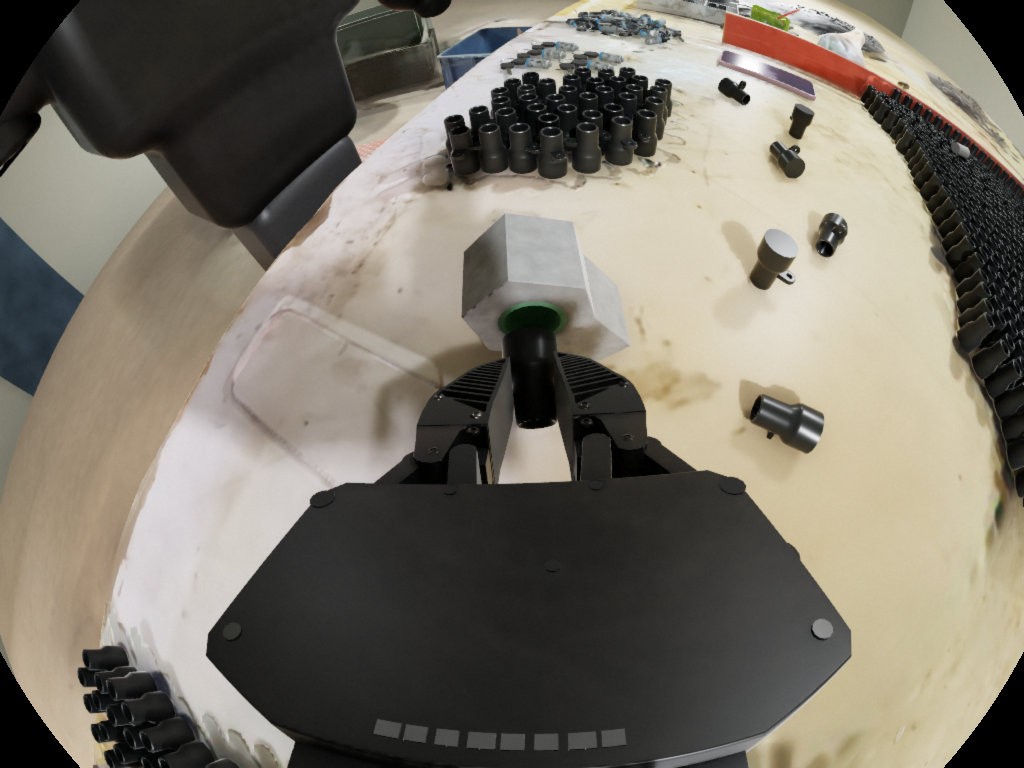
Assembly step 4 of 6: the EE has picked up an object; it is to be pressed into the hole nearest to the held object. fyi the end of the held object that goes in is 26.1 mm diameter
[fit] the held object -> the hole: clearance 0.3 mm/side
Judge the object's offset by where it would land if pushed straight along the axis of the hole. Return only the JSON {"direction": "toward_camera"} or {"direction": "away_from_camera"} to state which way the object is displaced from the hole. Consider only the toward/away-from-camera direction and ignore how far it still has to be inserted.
{"direction": "away_from_camera"}
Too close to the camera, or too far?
Too far.
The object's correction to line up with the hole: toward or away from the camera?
Toward
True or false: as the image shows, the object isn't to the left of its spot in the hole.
False
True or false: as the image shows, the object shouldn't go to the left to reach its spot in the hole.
True
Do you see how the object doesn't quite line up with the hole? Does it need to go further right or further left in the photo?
It needs to go further right.
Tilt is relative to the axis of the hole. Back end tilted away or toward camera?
away
